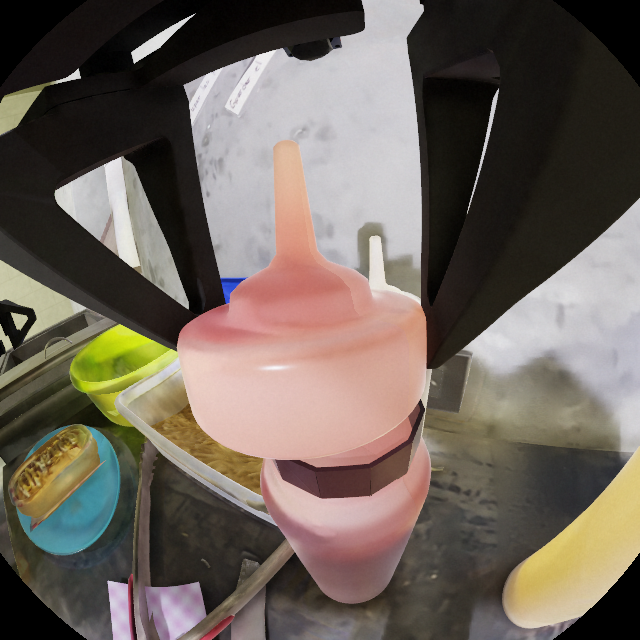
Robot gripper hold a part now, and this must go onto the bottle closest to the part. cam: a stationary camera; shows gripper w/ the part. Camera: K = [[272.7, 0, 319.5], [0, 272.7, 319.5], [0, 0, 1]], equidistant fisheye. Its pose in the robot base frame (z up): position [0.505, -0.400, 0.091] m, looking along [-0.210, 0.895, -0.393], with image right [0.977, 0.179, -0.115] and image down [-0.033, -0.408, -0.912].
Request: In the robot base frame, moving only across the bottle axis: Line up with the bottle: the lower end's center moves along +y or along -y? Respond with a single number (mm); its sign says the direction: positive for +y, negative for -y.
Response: 10.7
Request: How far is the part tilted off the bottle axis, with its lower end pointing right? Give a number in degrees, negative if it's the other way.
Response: -2
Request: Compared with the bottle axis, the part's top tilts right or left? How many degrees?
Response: 2 degrees right
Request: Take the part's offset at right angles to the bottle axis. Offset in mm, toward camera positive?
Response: 9.2 mm
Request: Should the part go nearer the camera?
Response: No
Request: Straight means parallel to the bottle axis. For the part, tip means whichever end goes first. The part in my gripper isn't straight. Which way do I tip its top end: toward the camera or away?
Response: Toward the camera.
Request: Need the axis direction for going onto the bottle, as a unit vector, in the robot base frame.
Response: [0.00, 0.00, -1.00]
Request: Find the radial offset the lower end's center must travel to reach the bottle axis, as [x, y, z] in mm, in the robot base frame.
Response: [4.8, 10.7, 0.0]
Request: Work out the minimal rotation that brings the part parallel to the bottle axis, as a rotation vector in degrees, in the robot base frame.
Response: [8, 0, 0]
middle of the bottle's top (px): (340, 403)
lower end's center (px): (309, 377)
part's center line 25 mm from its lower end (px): (297, 271)
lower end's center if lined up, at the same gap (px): (335, 354)
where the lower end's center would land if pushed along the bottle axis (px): (318, 428)
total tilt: 8 degrees
